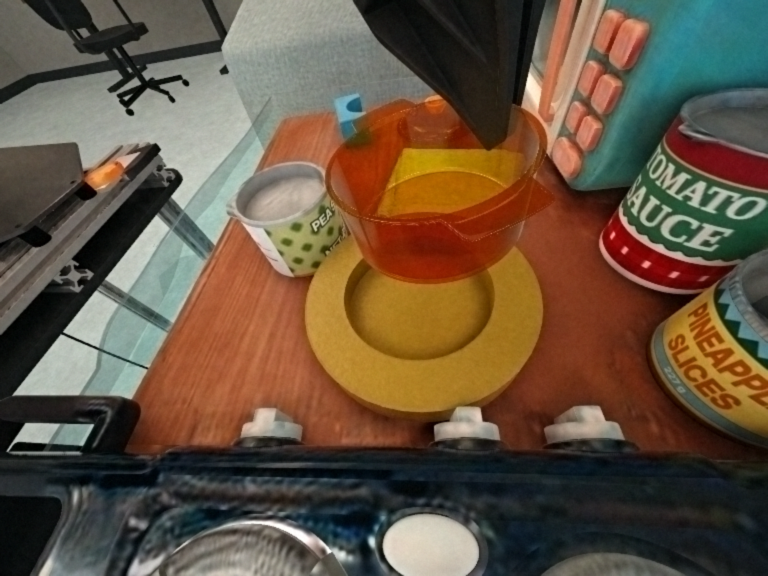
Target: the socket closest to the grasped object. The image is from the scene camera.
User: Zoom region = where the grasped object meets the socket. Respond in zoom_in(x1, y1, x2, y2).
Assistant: zoom_in(320, 150, 650, 480)
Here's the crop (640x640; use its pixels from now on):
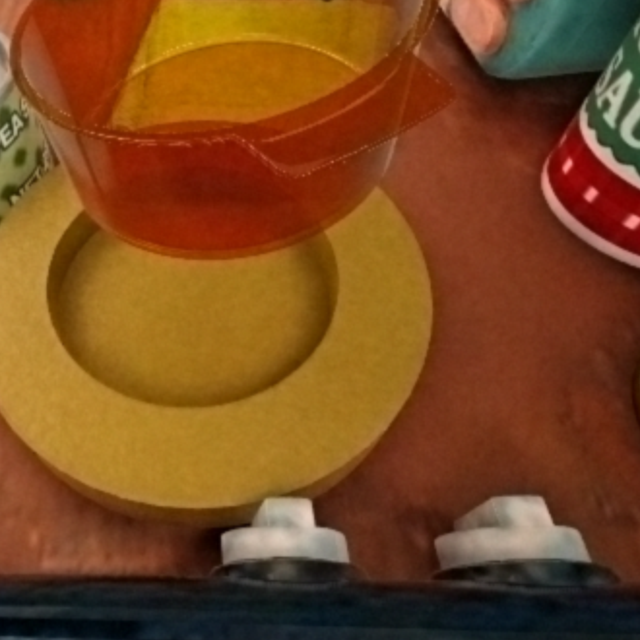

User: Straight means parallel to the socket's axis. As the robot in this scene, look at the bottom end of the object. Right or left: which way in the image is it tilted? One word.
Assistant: right

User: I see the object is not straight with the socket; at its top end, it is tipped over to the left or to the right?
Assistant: It is tipped to the left.

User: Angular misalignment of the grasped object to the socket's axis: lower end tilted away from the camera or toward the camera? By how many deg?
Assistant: 0.9 degrees toward

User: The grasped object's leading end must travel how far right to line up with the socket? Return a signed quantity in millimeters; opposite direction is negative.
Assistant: -11.4

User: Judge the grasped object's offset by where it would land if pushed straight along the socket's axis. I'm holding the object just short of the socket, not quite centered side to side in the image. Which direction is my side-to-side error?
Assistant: Rightward.

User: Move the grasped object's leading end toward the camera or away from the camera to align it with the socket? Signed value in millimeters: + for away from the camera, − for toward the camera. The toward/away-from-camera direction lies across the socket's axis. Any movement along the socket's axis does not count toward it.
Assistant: -16.1

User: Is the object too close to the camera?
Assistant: No.

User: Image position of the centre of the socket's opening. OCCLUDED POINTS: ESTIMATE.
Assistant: [186, 269]

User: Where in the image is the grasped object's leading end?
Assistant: [221, 133]

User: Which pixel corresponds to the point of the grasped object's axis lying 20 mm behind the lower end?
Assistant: [214, 68]

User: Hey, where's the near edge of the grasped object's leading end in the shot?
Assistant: [231, 260]

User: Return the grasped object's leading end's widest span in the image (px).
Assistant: 327

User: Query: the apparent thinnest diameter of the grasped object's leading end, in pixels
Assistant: 217

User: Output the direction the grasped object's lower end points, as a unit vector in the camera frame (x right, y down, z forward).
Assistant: [0.23, 0.58, 0.78]

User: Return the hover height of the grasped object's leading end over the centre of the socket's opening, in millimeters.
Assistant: 38.6

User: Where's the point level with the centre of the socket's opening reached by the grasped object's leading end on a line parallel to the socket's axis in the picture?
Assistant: [221, 226]

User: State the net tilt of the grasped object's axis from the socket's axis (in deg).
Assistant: 5.0
